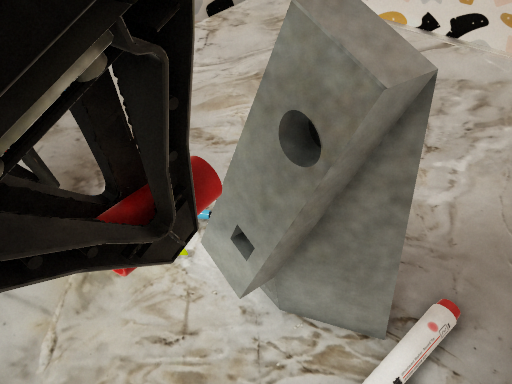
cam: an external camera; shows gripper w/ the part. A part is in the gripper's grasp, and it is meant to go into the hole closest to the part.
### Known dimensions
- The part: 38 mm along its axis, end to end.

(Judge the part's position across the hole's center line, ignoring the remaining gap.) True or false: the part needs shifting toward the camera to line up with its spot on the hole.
True
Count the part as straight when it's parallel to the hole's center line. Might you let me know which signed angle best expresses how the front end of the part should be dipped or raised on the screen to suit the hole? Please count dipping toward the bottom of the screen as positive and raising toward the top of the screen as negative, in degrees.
+13°
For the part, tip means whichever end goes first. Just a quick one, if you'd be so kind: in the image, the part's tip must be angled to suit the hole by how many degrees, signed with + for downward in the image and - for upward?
+13°
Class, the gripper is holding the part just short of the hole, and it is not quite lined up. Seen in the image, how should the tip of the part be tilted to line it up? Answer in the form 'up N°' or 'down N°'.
down 13°
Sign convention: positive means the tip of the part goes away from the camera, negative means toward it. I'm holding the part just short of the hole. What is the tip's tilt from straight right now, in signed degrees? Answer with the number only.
3
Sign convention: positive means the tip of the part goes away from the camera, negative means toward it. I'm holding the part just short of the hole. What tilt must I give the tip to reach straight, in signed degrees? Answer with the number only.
-3
